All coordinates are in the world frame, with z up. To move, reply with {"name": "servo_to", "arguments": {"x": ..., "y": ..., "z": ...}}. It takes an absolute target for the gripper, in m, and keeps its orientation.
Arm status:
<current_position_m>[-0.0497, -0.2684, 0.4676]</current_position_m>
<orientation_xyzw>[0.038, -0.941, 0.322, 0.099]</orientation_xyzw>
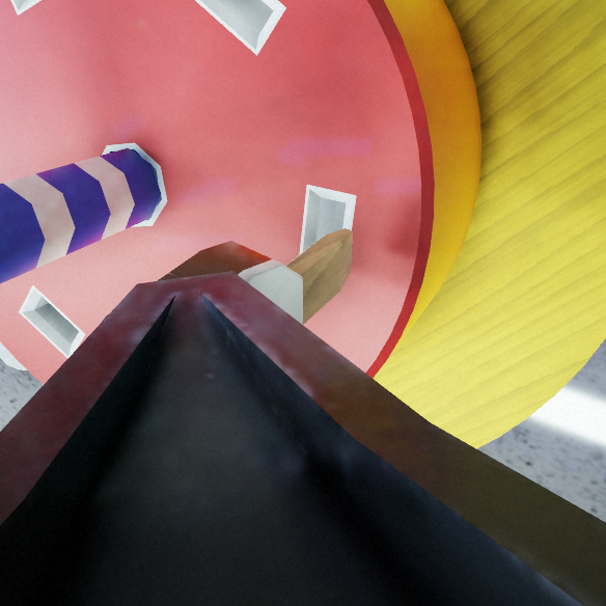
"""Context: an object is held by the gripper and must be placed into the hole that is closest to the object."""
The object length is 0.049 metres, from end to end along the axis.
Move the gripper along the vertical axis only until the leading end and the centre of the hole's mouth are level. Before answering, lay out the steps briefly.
Now at [-0.0497, -0.2684, 0.4676]
Move by [0.0000, 0.0000, -0.0062]
x: -0.0497 + 0.0000 = -0.0497
y: -0.2684 + 0.0000 = -0.2684
z: 0.4676 - 0.0062 = 0.4614
Answer: {"name": "servo_to", "arguments": {"x": -0.0497, "y": -0.2684, "z": 0.4614}}
